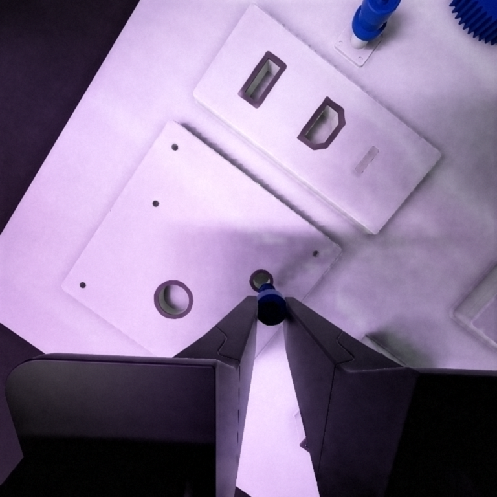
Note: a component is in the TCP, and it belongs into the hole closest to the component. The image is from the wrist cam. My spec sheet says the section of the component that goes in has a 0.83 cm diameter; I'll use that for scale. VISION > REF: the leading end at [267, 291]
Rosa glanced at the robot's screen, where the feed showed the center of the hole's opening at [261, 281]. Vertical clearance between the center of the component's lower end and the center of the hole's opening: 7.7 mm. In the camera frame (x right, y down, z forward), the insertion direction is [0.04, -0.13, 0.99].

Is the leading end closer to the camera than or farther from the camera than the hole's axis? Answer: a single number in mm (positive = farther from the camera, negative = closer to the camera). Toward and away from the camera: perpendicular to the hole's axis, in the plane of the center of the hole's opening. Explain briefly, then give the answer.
Leading end at [267, 291], hole at [261, 281]
Gap along the axis ≈ 7.7 mm
Pushed straight in, it lands at [266, 286]
Its miss has a component of 5.8 px farther from the camera
Scale that way ≈ 1.83 px/mm
Offset = 5.8 / 1.83 = 3.2 mm
Answer: 3.2
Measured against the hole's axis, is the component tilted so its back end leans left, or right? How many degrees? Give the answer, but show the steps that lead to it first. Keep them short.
Leading end at [267, 291]
20 mm back along its center line: [270, 303]
If it were straight, that would be at [268, 304]
The difference has a component of 1.5 px right
At about 2.36 px/mm, that's 1.5 / 2.36 = 0.6 mm
Its back end leans asin(0.6 / 20) = 2° that way, so its leading end points left
Answer: right, 2°
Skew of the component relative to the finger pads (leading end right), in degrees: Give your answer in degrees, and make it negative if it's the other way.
0
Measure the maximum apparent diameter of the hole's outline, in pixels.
17 px
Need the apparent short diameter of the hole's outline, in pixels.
16 px
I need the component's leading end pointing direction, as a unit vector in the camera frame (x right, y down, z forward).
[0.01, -0.10, 1.00]
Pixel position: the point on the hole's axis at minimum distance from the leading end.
[261, 285]
